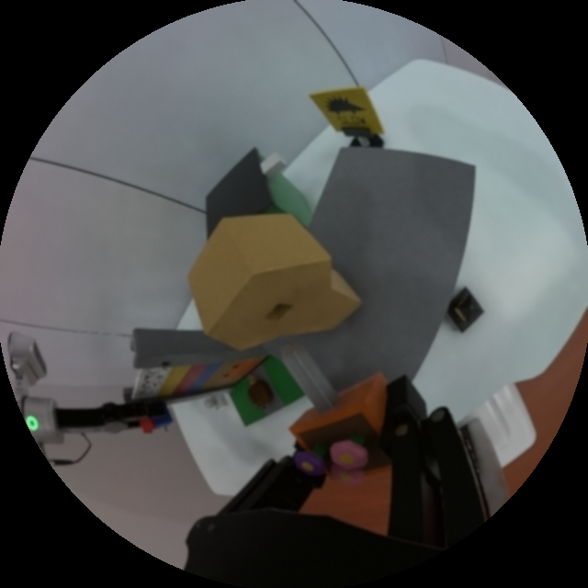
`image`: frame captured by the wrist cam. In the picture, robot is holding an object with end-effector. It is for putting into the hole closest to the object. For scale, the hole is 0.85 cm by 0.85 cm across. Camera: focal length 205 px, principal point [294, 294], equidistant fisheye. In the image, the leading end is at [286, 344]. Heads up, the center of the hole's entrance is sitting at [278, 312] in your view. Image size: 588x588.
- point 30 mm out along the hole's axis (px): [328, 392]
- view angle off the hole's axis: 65 degrees
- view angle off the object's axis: 85 degrees
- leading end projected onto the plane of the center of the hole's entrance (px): [277, 327]
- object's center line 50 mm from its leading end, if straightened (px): [360, 459]
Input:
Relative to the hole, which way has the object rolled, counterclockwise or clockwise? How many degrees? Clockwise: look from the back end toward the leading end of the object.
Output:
counterclockwise, 6 degrees
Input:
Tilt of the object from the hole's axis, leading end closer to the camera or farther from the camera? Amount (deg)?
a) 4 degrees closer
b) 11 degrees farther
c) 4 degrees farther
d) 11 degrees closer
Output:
d
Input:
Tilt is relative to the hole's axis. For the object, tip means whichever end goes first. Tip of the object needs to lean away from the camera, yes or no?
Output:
Yes
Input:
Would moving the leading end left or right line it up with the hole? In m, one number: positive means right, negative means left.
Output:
0.003
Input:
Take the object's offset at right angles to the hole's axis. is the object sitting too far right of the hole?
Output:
no
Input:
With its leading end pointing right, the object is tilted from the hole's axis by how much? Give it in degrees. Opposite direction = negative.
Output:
-3
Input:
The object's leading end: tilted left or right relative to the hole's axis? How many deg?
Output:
left, 3 degrees
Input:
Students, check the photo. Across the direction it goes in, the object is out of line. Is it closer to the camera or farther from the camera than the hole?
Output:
Farther
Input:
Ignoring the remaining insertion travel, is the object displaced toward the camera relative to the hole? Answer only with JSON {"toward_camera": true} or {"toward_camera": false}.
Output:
{"toward_camera": false}
